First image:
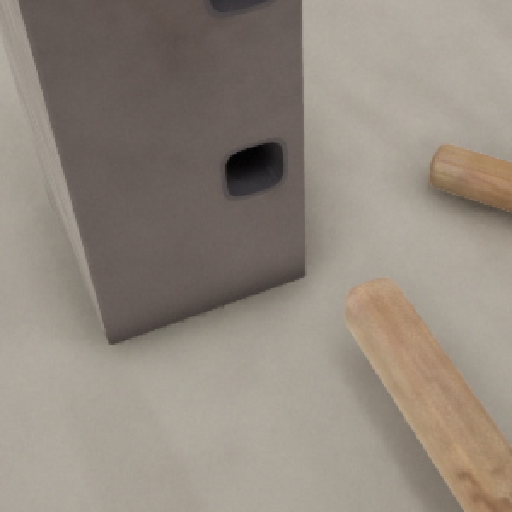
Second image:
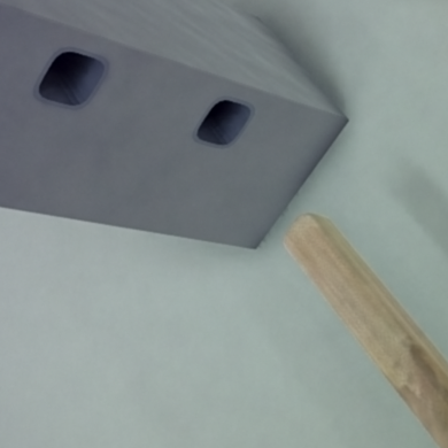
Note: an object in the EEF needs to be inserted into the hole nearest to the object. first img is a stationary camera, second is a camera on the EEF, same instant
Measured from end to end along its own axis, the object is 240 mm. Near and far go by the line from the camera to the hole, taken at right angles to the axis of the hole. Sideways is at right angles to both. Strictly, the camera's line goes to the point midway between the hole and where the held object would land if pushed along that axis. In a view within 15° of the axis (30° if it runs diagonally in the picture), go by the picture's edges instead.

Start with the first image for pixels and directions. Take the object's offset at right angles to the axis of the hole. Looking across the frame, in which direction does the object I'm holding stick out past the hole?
To the right.
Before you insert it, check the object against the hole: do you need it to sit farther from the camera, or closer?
Farther
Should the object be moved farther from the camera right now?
Yes
